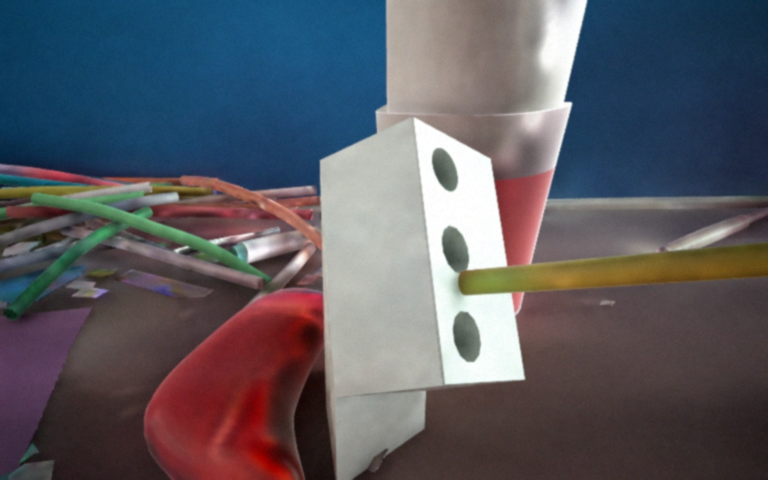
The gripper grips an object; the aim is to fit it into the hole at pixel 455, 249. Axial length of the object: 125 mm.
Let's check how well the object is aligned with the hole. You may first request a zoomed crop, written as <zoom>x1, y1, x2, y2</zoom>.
<zoom>380, 180, 590, 390</zoom>
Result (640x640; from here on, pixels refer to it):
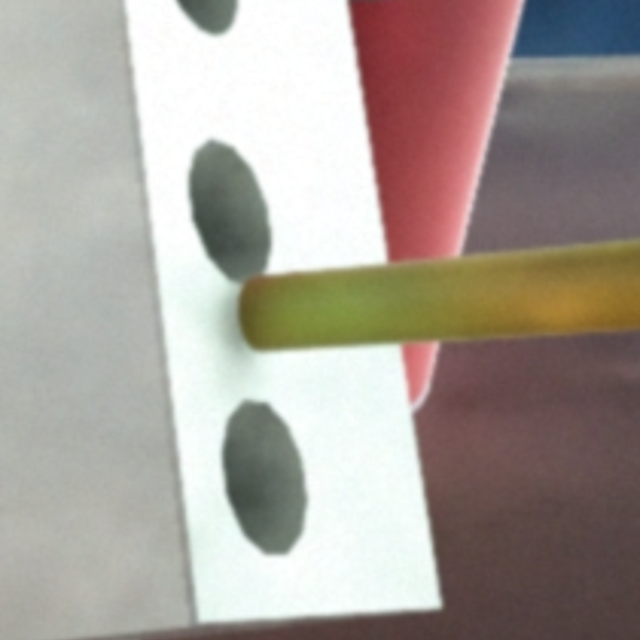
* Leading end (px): [257, 314]
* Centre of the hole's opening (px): [231, 211]
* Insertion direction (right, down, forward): [-0.77, 0.25, 0.59]
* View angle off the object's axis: 60°
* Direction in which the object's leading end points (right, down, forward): [-0.79, 0.12, 0.60]
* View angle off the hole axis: 60°

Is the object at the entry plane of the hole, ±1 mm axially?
Yes
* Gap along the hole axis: 1 mm
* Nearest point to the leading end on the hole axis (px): [237, 210]
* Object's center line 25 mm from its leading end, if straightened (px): [570, 240]
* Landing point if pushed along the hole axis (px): [250, 315]

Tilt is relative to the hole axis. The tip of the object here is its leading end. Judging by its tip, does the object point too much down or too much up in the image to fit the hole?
up

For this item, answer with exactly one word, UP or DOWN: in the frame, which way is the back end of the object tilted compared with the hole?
DOWN

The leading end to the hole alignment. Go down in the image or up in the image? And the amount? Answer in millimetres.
Up, 8 mm
